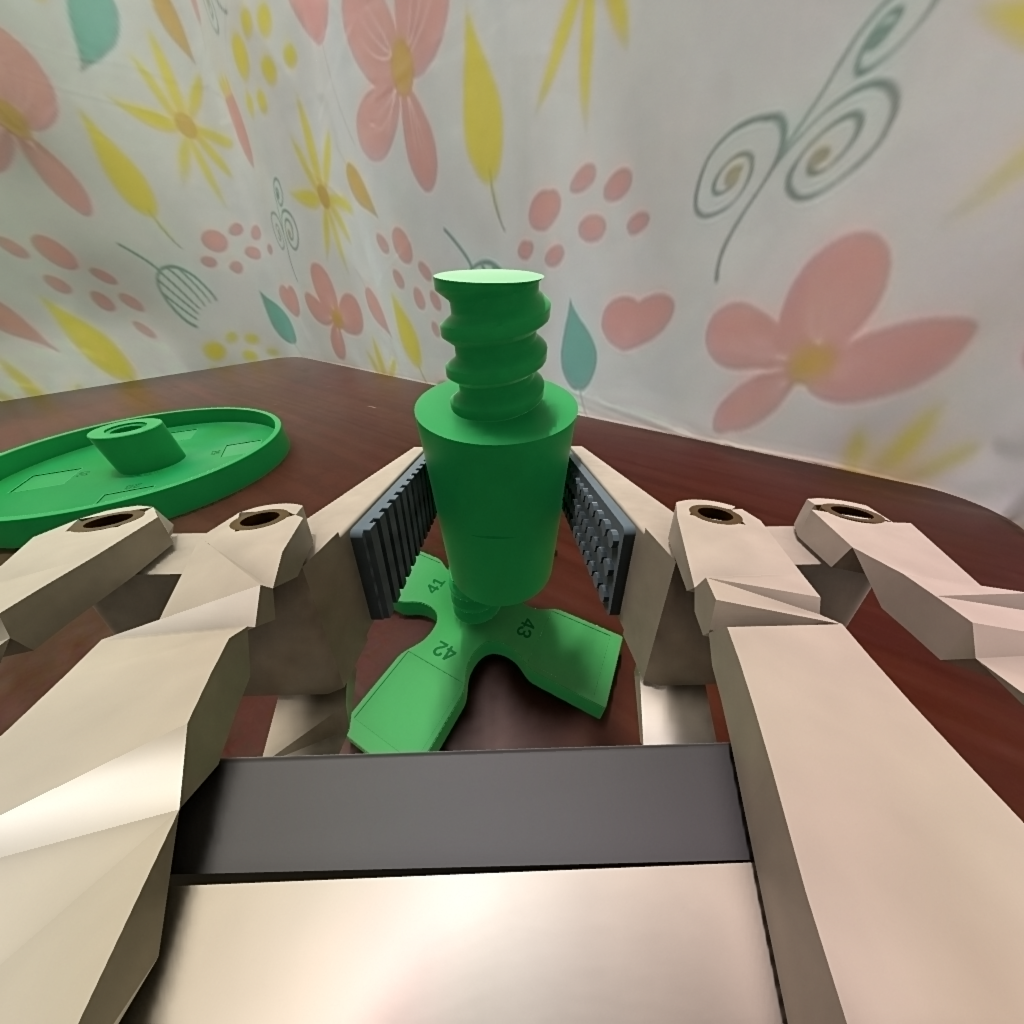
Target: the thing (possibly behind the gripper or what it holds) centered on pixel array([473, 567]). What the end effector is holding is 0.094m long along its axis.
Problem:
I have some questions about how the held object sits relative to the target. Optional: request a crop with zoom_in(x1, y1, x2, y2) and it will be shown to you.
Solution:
zoom_in(330, 370, 610, 650)
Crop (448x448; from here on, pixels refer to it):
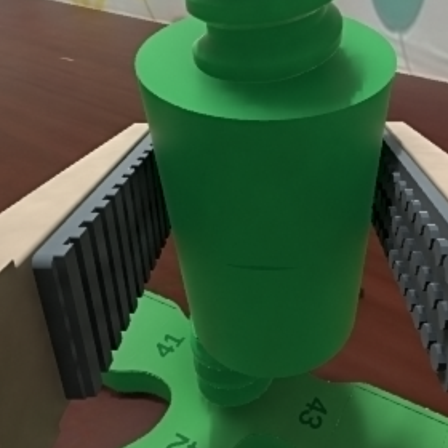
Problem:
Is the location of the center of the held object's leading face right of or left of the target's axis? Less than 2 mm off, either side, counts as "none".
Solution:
right
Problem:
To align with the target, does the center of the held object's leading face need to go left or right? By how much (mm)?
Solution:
left, 11.9 mm
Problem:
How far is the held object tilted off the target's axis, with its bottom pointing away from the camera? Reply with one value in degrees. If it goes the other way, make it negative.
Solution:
6
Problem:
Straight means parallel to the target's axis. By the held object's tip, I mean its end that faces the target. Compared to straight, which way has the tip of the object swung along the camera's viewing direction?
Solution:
Away from the camera
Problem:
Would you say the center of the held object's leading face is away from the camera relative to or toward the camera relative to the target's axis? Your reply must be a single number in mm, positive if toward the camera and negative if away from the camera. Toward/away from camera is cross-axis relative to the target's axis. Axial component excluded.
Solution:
3.4
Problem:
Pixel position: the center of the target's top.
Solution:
(229, 316)
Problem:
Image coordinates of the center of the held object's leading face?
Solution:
(274, 303)
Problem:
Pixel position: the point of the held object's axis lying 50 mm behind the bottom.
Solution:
(269, 140)
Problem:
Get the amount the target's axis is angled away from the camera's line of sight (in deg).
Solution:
43°
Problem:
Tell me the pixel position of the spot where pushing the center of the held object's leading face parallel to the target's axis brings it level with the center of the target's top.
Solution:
(274, 322)
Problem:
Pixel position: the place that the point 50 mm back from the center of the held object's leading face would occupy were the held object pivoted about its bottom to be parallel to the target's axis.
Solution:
(270, 125)
